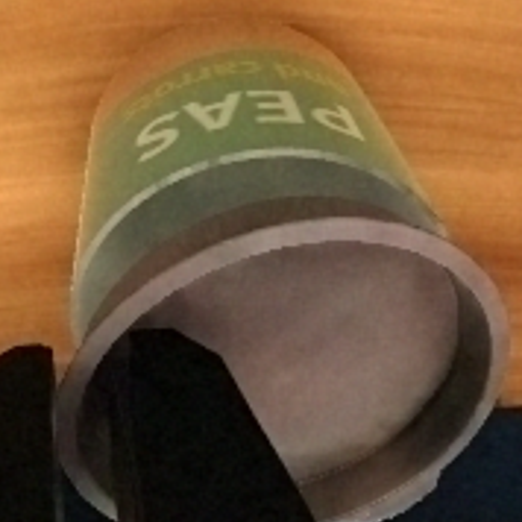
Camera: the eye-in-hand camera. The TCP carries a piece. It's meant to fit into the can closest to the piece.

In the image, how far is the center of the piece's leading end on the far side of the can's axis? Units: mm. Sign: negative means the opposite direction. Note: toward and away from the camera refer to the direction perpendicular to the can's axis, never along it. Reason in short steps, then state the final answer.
Leading end at (278, 370), can at (269, 324)
Gap along the axis ≈ 9.7 mm
Pushed straight in, it lands at (270, 324)
Its miss has a component of 0.8 px to the far side
Scale that way ≈ 4.47 px/mm
Offset = 0.8 / 4.47 = 0.2 mm
Final answer: 0.2
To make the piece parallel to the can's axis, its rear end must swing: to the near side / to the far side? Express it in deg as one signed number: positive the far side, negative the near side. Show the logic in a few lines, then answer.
Leading end at (278, 370)
10 mm back along its center line: (294, 421)
If it were straight, that would be at (286, 424)
The difference has a component of 0.9 px to the near side
At about 4.27 px/mm, that's 0.9 / 4.27 = 0.2 mm
Its rear end leans asin(0.2 / 10) = 1° that way, so its leading end points to the far side
Final answer: 1
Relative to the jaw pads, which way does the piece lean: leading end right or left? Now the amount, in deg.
0°
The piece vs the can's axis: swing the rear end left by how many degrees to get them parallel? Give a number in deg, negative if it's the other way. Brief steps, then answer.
Leading end at (278, 370)
10 mm back along its center line: (294, 421)
If it were straight, that would be at (286, 424)
The difference has a component of 8.7 px right
At about 7.13 px/mm, that's 8.7 / 7.13 = 1.2 mm
Its rear end leans asin(1.2 / 10) = 7° that way, so its leading end points left
Final answer: 7
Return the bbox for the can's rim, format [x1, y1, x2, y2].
[76, 155, 452, 436]
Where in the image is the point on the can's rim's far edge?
(287, 434)
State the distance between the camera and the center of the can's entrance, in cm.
10.6 cm
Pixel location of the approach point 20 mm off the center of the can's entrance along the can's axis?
(285, 425)
